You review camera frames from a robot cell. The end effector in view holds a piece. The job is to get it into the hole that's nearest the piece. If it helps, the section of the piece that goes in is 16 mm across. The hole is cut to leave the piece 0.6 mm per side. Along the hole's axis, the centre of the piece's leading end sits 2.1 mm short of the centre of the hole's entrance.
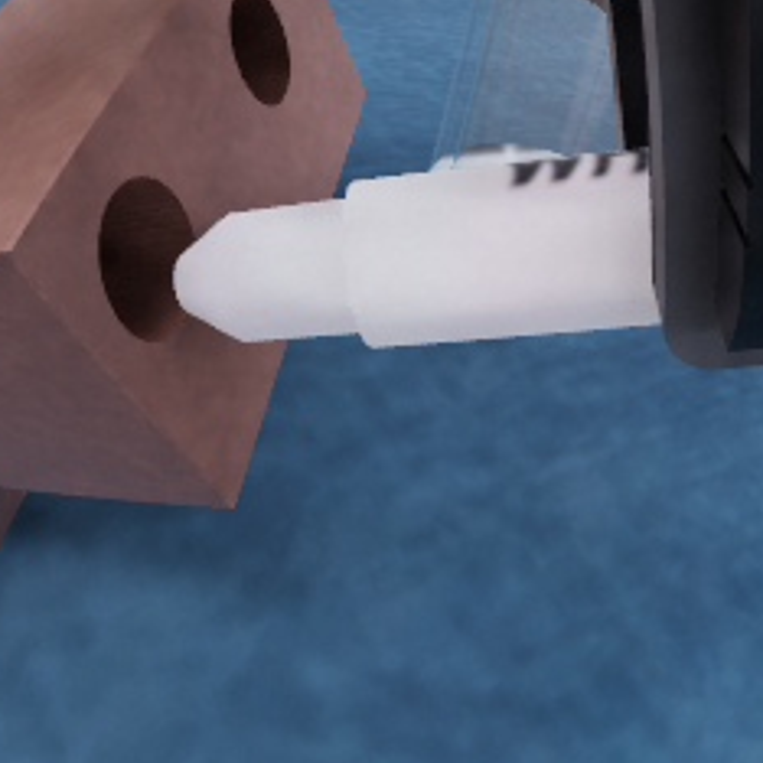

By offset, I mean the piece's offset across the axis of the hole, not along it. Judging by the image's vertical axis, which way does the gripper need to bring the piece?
Up
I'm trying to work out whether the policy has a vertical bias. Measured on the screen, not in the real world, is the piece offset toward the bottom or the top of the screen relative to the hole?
Bottom
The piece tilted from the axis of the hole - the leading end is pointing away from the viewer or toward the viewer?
Toward
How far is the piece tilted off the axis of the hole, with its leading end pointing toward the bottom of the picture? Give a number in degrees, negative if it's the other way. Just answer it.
0.4
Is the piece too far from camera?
Yes
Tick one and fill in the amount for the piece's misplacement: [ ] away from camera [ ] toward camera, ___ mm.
Away from camera, 2.8 mm
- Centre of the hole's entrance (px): (152, 259)
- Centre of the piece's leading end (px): (187, 283)
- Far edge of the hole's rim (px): (198, 255)
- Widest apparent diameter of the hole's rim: 168 px
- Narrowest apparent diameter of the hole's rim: 99 px
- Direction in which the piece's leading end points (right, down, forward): [-0.95, 0.09, 0.30]
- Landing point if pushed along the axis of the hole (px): (171, 284)
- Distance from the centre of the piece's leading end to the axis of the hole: 4.0 mm
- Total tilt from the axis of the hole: 7.5°
